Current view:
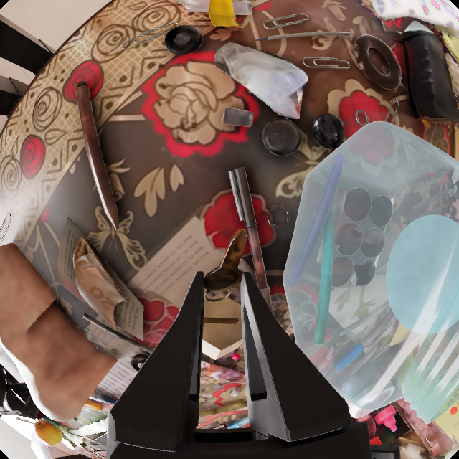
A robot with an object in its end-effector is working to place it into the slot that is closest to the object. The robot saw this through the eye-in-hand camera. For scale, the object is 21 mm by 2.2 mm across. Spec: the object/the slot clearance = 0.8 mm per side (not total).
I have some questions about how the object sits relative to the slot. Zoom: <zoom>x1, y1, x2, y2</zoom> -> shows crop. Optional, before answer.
<zoom>150, 200, 310, 360</zoom>
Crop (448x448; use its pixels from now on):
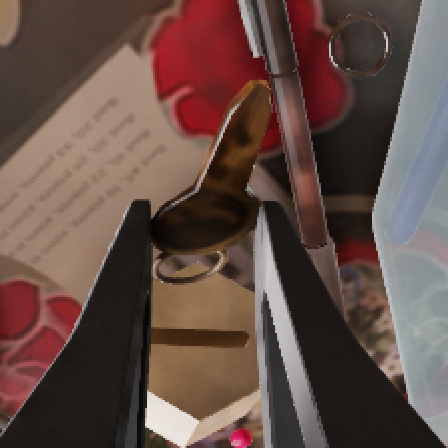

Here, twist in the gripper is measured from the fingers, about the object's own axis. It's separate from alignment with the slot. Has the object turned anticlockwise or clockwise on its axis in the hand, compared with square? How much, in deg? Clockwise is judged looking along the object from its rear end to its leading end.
13° anticlockwise

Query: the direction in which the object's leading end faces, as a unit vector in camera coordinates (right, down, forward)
[-0.24, 0.74, 0.63]

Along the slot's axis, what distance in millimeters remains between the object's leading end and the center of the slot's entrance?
11.1 mm

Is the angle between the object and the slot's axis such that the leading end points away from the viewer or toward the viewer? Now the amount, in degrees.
7° toward

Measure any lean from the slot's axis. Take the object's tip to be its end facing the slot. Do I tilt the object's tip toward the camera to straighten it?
No.

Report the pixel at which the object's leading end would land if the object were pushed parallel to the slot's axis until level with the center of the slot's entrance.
(177,302)

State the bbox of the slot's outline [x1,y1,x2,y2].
[145, 328, 250, 346]

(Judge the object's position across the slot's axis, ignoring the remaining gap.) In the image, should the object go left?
No

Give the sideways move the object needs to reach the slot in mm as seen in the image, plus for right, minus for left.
+6.2 mm

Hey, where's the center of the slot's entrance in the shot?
(198,337)

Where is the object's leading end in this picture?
(182,282)

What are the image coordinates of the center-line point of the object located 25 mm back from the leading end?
(210,212)

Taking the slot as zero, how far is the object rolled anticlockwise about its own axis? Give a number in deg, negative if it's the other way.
12

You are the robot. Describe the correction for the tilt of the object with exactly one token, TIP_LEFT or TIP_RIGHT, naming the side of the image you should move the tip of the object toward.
TIP_RIGHT

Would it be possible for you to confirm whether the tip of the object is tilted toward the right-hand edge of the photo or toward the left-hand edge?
It is tilted toward the left-hand edge.

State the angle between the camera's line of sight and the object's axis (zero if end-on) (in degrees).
32

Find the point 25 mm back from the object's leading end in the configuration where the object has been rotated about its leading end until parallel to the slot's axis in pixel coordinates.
(194,223)

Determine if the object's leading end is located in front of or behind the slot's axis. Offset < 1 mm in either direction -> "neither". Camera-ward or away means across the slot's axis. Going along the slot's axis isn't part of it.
Behind

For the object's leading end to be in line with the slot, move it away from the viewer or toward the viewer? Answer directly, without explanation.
Toward
